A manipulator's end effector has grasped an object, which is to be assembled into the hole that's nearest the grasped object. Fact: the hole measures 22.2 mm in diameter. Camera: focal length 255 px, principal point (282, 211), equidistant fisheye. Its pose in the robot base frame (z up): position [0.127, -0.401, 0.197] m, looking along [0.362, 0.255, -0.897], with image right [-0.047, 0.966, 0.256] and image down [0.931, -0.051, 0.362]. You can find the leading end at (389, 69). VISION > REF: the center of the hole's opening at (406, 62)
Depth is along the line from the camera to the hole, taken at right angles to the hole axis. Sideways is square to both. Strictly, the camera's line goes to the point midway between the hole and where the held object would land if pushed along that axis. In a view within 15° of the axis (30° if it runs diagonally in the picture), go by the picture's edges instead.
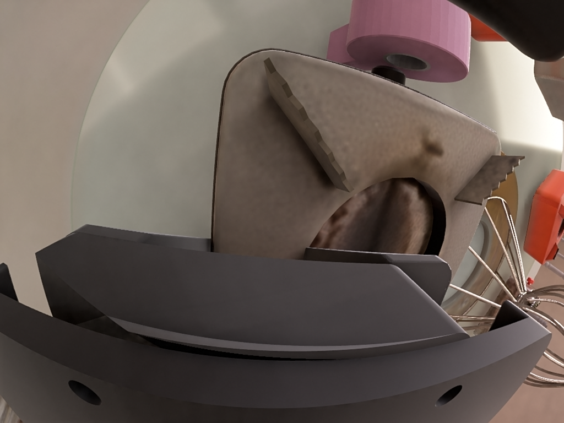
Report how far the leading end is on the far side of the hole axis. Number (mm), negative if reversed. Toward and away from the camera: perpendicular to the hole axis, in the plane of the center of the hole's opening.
7.9

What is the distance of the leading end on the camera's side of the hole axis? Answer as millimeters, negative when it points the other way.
-7.9

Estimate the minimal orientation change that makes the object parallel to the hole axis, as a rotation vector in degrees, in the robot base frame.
[0, -3, -1]

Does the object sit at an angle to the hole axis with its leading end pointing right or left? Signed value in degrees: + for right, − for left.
1

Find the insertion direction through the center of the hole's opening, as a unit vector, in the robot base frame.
[-0.99, 0.11, 0.00]

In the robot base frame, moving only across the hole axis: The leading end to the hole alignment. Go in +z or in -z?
+z

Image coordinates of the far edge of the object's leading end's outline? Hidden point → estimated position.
(389, 73)

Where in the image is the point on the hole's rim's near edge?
(408, 55)

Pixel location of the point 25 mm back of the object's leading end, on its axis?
(382, 110)

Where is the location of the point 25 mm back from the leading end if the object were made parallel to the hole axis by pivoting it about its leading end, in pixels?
(383, 110)

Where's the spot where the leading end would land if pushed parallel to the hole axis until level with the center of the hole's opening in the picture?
(390, 63)
